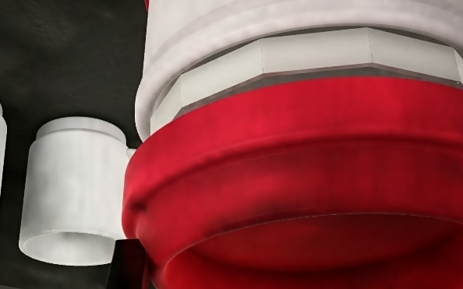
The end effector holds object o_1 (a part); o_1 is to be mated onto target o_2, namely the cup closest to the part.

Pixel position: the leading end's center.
(315, 183)

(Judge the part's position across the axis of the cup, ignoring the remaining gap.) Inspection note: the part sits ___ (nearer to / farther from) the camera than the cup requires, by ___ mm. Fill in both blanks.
Nearer to, 4.9 mm

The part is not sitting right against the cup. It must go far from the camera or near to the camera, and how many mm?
Far from the camera, by 4.9 mm.

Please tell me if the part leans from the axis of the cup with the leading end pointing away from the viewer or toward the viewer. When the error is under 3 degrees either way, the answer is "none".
none

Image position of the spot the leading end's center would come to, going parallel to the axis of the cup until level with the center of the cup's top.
(311, 146)

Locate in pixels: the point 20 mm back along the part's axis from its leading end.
(324, 264)

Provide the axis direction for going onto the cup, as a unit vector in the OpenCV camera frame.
[0.00, -0.90, 0.44]

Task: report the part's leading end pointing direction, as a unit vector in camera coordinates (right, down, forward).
[0.00, -0.89, 0.46]

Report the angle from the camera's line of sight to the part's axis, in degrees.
65 degrees

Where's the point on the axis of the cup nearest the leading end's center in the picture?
(318, 190)

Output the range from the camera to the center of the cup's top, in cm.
17.7 cm

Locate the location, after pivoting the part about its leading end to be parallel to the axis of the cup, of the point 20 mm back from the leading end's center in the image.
(323, 265)

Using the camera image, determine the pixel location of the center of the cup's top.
(315, 154)
